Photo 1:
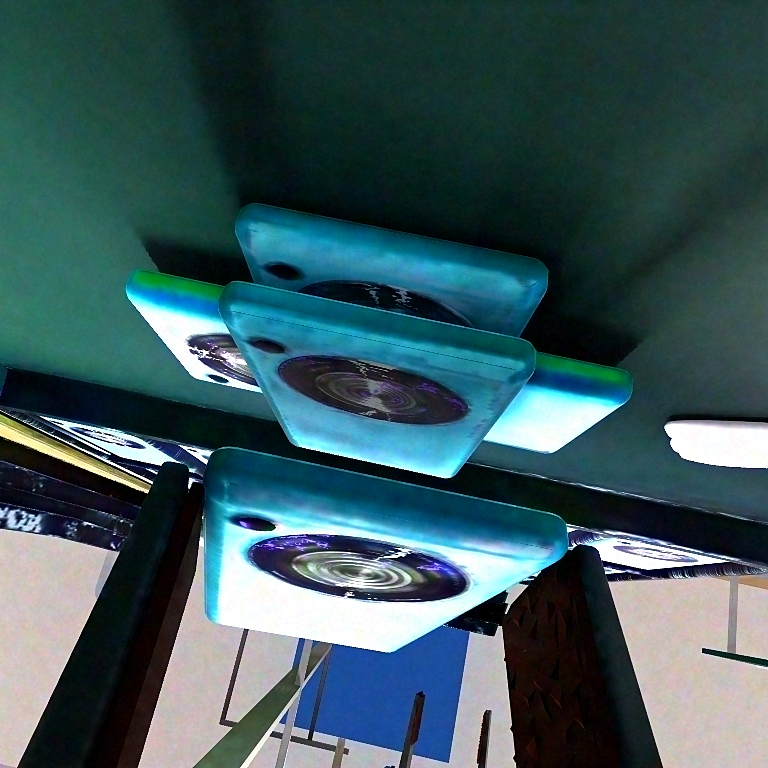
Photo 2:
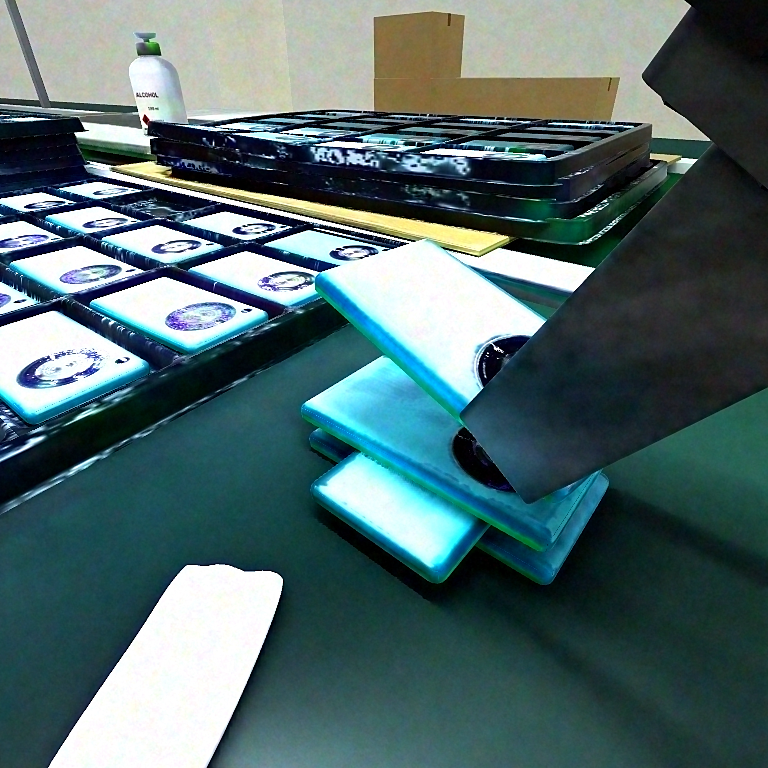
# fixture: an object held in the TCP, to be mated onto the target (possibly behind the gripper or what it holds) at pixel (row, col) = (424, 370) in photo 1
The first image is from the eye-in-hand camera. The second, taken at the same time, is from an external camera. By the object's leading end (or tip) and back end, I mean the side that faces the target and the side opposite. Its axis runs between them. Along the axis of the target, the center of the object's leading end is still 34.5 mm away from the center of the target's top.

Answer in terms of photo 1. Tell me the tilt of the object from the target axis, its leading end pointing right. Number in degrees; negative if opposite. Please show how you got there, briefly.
Leading end at [338, 568]
10 mm back along its center line: [330, 616]
If it were straight, that would be at [327, 616]
The difference has a component of 3.2 px right
At about 4.77 px/mm, that's 3.2 / 4.77 = 0.7 mm
Its back end leans asin(0.7 / 10) = 4° that way, so its leading end points left
Final answer: -4

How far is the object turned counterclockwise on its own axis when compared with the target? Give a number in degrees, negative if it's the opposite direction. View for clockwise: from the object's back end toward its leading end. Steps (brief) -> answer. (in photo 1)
Across its leading end, its midline runs from [209, 544] to [460, 590]
Matched to the target, that would run from [211, 550] to [465, 585]
So it's rolled about 10° clockwise
Final answer: -10

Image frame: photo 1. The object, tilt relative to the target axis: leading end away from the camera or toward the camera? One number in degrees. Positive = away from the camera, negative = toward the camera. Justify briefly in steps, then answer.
If it were straight, the object would be seen about 89° from end-on
It's seen about 75° from end-on
Its back end leans 89 - 75 = 14° toward the camera, so its leading end points away from the camera
Final answer: +14

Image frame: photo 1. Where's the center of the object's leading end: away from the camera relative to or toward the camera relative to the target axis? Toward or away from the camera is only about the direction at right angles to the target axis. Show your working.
Photo 1: leading end at [338, 568], target at [370, 424]
Photo 2: leading end at [472, 346], target at [446, 421]
Let g be the gap along the axis, d the offset away from photo 1's camera, and s the offset to the right in photo 1
s ≈ 0.1 mm
In photo 1 it looks 31.7 mm out along the axis: 0.97 g + 0.24 d = 31.7
In photo 2 it looks 6.3 mm across the axis (right is positive): -0.83 d - 0.55 s = 6.3
Solving: g = 34.6 mm, d = -7.7 mm
Final answer: toward

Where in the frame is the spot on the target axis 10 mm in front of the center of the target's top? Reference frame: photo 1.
[361, 464]

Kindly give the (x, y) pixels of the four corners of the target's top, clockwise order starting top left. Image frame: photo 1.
[215, 316], [529, 381], [451, 481], [289, 446]

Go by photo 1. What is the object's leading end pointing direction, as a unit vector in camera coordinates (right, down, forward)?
[0.12, -0.84, 0.53]

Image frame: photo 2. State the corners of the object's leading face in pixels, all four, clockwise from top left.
[310, 288], [424, 249], [659, 414], [552, 511]

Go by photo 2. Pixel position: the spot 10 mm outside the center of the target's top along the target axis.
[448, 399]

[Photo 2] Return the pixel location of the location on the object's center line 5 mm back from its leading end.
[476, 335]

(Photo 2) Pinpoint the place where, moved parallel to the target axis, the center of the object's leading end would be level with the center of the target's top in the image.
[463, 429]

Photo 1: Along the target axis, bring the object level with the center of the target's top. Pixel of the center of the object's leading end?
[372, 417]

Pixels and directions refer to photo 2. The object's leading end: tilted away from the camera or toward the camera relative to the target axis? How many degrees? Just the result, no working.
11° away

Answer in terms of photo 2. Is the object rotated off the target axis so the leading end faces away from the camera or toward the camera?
away

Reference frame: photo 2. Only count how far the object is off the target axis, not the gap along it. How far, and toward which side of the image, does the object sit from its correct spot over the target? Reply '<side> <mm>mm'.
right 6.4mm

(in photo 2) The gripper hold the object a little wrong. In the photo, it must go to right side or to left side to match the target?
Left side
